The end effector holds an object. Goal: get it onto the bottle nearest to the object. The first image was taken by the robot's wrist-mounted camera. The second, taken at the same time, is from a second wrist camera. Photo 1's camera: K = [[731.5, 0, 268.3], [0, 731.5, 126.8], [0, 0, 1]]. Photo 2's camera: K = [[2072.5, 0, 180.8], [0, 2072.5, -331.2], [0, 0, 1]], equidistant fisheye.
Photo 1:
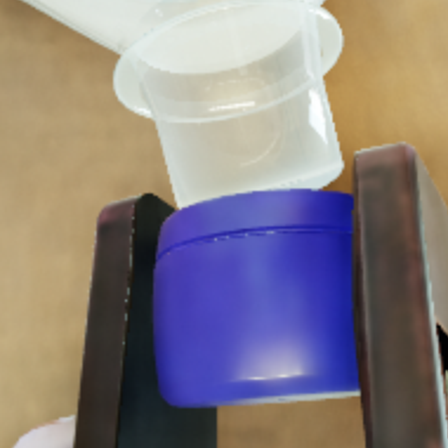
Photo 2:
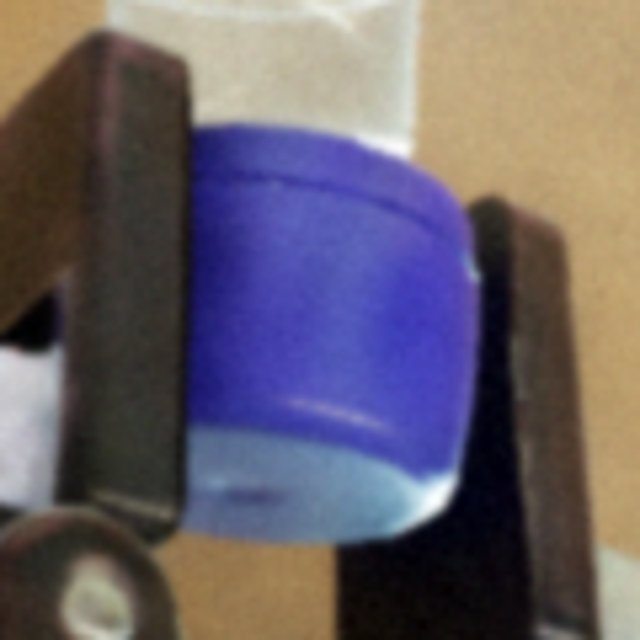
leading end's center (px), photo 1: (271, 220)
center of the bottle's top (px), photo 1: (260, 187)
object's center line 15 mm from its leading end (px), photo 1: (279, 340)
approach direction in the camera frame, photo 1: [-0.24, -0.90, 0.38]
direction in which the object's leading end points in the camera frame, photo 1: [-0.07, -0.93, 0.37]
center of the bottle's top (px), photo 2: (260, 149)
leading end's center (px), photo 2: (279, 212)
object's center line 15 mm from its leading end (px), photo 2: (254, 399)
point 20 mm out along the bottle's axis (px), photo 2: (254, 408)
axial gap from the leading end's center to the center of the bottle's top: 0.5 cm
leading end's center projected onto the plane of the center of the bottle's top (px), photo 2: (280, 145)
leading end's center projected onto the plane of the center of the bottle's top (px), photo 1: (261, 182)

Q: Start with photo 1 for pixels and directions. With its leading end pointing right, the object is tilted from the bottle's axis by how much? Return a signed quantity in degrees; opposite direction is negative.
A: +10

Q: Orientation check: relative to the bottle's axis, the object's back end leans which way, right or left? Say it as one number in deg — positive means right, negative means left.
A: -10

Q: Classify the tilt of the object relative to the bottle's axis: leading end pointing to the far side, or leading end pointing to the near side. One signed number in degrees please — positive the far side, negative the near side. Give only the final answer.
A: 0

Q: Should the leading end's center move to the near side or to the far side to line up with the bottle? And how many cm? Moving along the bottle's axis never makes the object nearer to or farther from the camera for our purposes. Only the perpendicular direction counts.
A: 0.2 cm to the far side

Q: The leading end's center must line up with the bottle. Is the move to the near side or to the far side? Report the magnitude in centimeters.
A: 0.2 cm to the far side

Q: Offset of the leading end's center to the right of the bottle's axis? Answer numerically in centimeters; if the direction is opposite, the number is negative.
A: 0.0

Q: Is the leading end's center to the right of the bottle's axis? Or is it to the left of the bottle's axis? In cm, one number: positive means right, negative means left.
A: 0.0

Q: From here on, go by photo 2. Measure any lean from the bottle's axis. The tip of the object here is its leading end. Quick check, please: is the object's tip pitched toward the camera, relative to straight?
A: No

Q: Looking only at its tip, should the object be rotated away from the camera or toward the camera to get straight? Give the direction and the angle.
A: Toward the camera, 8°
